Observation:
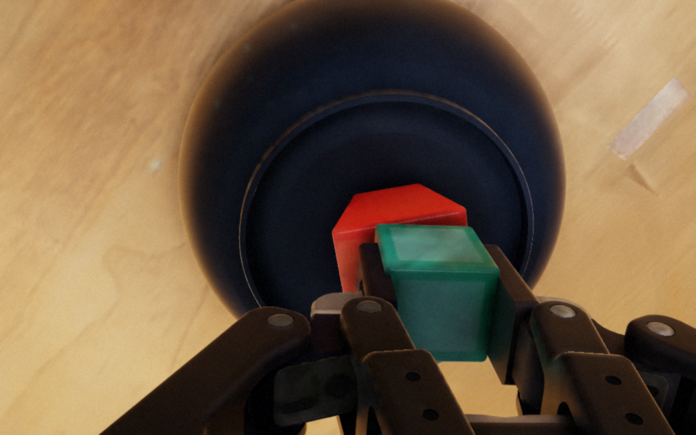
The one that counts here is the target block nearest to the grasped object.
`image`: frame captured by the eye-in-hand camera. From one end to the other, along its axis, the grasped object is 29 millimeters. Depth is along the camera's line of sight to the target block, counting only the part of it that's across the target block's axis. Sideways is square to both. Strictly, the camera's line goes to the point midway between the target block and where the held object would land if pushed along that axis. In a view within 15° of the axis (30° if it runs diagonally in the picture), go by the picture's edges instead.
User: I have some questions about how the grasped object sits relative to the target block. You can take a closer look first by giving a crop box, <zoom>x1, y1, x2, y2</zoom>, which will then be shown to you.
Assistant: <zoom>230, 90, 540, 400</zoom>
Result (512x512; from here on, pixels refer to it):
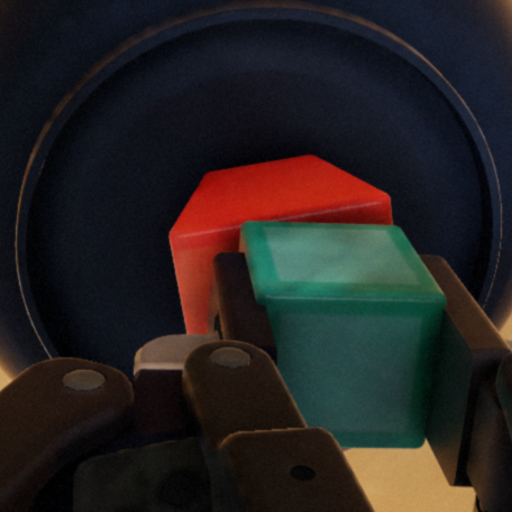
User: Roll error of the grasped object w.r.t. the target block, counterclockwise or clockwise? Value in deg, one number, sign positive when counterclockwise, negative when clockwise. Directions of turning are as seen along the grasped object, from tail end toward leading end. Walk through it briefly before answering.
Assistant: Across its leading end, its midline runs from (235, 289) to (392, 293)
Matched to the target block, that would run from (236, 304) to (392, 278)
So it's rolled about 12° clockwise
Answer: -12
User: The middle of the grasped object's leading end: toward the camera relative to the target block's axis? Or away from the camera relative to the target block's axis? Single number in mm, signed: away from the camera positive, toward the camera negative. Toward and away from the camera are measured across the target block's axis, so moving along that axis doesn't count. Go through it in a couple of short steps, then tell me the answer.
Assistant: Leading end at (314, 291), target block at (293, 309)
Gap along the axis ≈ 2.1 mm
Pushed straight on, it lands at (312, 286)
Its miss has a component of 15.3 px toward the camera
Scale that way ≈ 4.87 px/mm
Offset = 15.3 / 4.87 = 3.1 mm
Answer: -3.1
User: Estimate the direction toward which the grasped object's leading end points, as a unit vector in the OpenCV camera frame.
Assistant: [-0.05, -0.35, 0.93]
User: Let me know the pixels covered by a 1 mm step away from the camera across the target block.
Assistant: 4.8
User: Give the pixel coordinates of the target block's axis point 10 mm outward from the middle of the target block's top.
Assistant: (302, 335)
